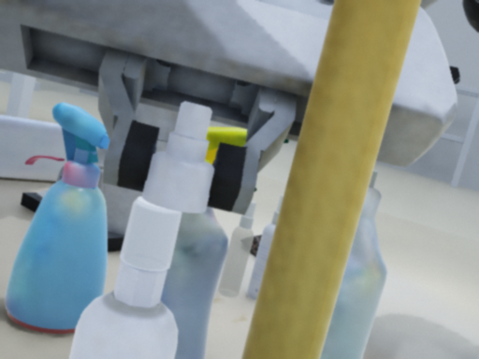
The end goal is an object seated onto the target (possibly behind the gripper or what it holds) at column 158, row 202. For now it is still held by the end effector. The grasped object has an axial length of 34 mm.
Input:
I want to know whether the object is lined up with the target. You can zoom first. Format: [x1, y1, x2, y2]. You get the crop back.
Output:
[70, 70, 260, 260]
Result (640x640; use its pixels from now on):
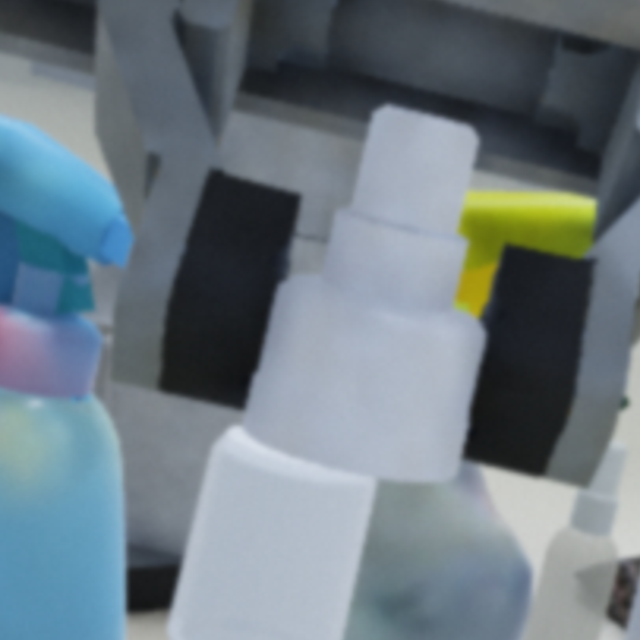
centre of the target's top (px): (299, 446)
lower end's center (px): (350, 448)
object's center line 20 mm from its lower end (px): (396, 254)
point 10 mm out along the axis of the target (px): (320, 354)
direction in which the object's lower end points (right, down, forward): [-0.24, 0.96, 0.14]
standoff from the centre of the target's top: 2.7 mm
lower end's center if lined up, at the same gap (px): (305, 421)
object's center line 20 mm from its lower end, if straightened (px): (396, 255)
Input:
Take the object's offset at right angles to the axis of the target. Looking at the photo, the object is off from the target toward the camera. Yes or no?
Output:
Yes
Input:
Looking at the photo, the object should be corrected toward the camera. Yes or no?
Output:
No
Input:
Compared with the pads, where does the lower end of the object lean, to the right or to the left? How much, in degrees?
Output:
0.0°
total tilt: 0.3°
